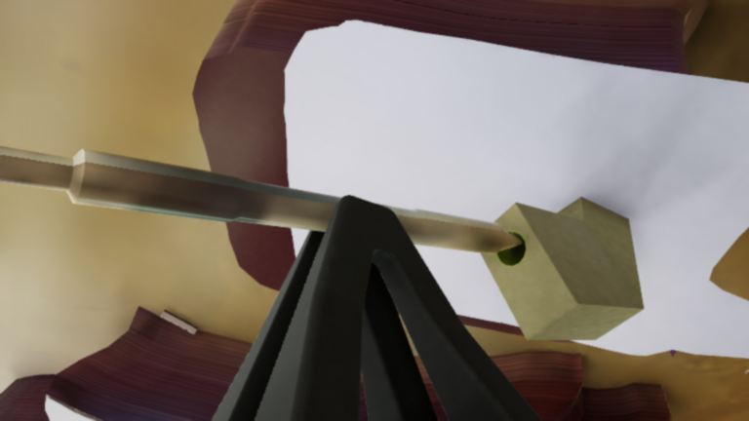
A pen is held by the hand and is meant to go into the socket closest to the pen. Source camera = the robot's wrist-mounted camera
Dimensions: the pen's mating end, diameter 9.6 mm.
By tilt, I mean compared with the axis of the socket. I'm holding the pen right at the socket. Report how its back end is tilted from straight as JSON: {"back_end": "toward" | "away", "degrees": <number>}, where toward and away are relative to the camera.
{"back_end": "away", "degrees": 3}

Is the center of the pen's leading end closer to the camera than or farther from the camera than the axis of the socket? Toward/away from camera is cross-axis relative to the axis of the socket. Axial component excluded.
closer

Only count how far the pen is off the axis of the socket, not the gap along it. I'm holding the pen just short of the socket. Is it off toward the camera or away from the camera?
It's off toward the camera.

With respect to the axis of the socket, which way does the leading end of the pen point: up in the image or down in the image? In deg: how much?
up, 1 degree
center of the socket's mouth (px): [510, 248]
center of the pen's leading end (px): [520, 242]
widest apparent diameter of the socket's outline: 34 px
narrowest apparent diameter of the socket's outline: 28 px
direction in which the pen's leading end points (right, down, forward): [0.79, 0.13, 0.60]
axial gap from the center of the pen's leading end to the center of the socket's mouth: 0.0008 m
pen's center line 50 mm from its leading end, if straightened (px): [406, 220]
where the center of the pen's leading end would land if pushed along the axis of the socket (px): [522, 242]
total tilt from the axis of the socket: 4 degrees
